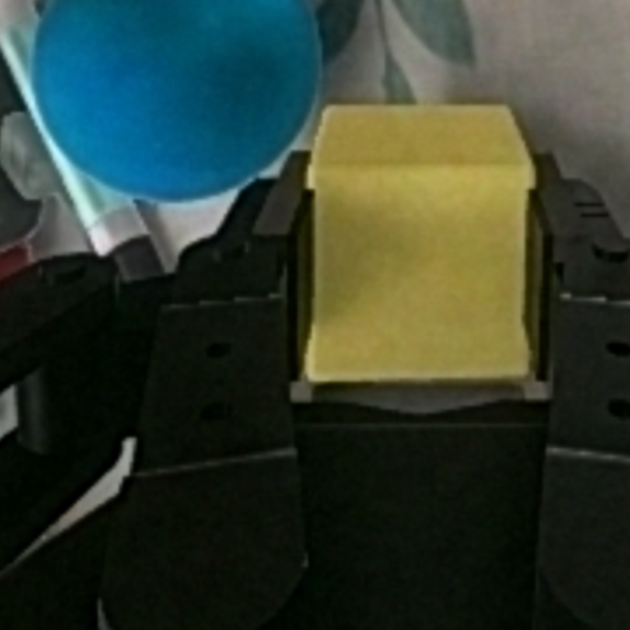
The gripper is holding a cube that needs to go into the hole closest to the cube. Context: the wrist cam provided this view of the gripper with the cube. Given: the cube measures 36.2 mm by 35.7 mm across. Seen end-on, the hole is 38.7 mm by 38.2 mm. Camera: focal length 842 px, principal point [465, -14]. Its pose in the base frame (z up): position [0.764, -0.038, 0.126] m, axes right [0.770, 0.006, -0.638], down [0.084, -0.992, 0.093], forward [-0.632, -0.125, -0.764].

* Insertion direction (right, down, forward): [-0.03, 0.99, 0.14]
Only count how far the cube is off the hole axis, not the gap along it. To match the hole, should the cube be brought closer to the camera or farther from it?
Closer
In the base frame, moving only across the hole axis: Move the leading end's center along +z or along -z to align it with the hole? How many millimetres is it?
+z, 12.2 mm
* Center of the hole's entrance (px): [417, 453]
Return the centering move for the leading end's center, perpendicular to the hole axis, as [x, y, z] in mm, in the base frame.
[11.8, -0.3, 12.2]
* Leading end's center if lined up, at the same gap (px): [418, 380]
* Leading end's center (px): [416, 323]
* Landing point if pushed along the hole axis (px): [415, 390]
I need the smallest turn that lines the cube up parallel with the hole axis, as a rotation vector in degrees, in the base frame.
[0, 0, 0]
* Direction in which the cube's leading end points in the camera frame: [-0.02, 0.99, 0.14]
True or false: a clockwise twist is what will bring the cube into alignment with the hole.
True
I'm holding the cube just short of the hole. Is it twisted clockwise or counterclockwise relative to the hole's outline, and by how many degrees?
Counterclockwise, 2.2 degrees.
